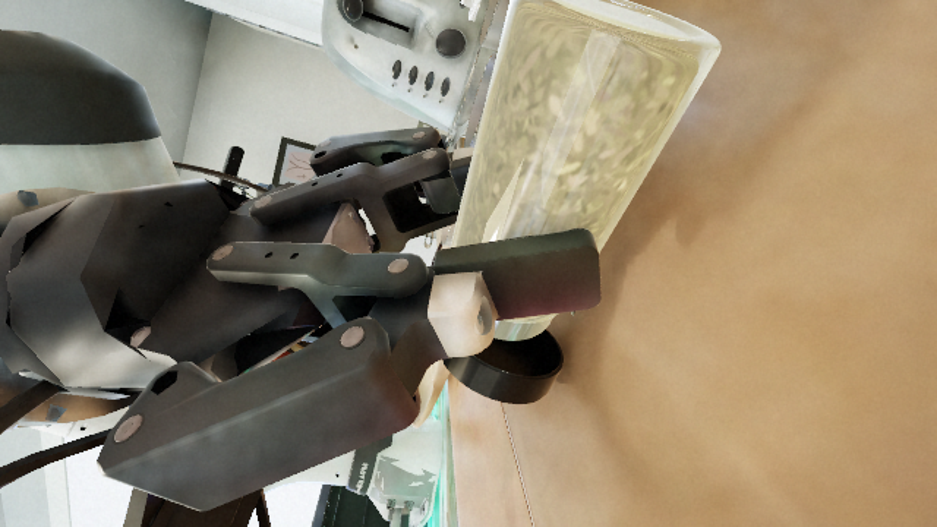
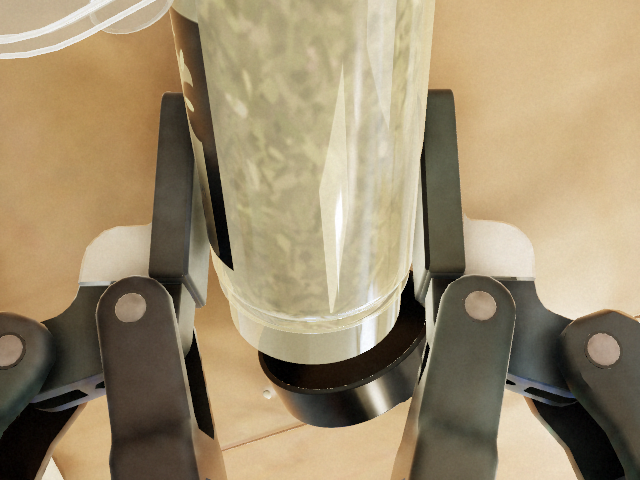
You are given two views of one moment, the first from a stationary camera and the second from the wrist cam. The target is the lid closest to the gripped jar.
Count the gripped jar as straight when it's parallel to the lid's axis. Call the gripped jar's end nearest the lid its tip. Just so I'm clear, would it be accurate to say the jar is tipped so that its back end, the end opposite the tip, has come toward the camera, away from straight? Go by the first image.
Yes
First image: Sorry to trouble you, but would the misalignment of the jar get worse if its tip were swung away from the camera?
Yes
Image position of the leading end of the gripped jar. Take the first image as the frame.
x=500, y=294
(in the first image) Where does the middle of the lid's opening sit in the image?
x=505, y=334
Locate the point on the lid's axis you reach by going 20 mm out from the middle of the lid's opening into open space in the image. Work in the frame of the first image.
x=525, y=286
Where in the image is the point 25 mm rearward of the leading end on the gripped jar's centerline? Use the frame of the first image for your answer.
x=523, y=240
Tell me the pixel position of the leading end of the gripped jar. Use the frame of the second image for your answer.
x=315, y=298
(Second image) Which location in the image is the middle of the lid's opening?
x=342, y=321
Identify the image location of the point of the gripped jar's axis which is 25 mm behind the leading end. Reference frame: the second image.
x=311, y=209
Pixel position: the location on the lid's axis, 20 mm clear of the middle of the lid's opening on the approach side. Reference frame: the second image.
x=313, y=257
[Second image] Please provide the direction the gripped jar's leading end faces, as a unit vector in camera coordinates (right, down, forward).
[0.03, 0.77, 0.64]
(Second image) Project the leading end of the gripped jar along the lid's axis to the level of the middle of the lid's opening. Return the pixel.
x=335, y=341
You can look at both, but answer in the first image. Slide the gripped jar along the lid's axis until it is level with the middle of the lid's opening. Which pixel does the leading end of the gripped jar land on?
x=487, y=326
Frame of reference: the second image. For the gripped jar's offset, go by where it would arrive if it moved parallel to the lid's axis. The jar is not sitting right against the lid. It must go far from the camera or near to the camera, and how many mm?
Far from the camera, by 6 mm.
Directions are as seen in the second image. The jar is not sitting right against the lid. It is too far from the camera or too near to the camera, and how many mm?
Too near to the camera, by 6 mm.
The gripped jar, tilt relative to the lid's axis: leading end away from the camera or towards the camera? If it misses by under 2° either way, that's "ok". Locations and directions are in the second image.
away
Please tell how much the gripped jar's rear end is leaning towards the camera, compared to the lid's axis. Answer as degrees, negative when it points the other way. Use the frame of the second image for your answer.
11
